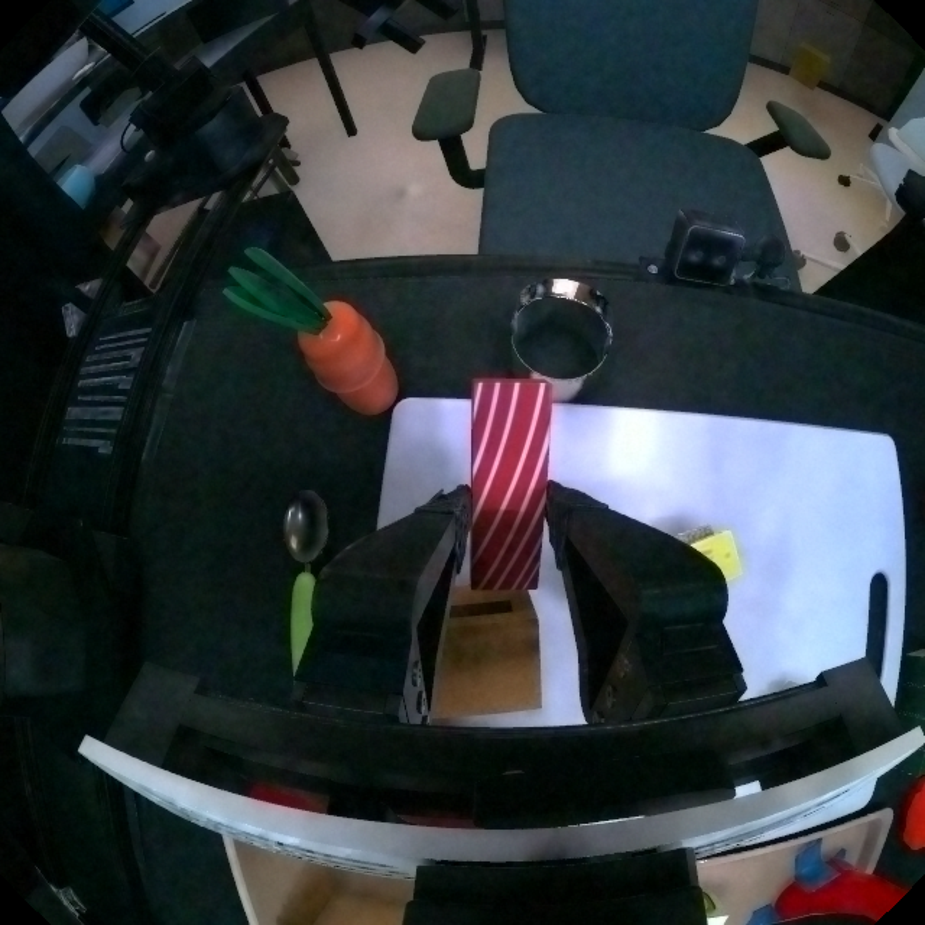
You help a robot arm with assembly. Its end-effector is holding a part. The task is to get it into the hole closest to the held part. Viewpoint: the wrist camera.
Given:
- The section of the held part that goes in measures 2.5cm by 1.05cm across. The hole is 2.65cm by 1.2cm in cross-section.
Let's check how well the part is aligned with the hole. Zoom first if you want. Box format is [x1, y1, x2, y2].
[350, 310, 720, 680]
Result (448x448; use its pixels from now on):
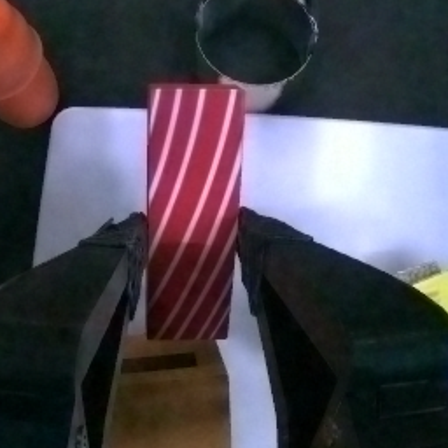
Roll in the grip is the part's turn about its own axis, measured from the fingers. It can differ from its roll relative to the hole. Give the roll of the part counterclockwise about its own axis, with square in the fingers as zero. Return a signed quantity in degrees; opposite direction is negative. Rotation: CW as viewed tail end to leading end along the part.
5
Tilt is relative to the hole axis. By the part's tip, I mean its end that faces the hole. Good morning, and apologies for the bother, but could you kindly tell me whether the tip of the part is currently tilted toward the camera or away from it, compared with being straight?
Away
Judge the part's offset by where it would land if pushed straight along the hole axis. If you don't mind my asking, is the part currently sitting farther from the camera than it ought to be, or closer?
closer
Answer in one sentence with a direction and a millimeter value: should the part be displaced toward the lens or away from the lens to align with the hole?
It should be displaced 9.7 mm away from the lens.
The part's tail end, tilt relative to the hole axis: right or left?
right
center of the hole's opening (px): (157, 363)
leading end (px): (185, 332)
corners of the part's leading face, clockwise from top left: (144, 323), (221, 321), (227, 340), (146, 342)
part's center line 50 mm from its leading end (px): (193, 179)
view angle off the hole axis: 64°
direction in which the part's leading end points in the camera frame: [0.00, 0.95, 0.32]
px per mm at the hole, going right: 2.9
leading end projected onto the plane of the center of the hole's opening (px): (188, 372)
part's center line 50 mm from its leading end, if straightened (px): (171, 173)
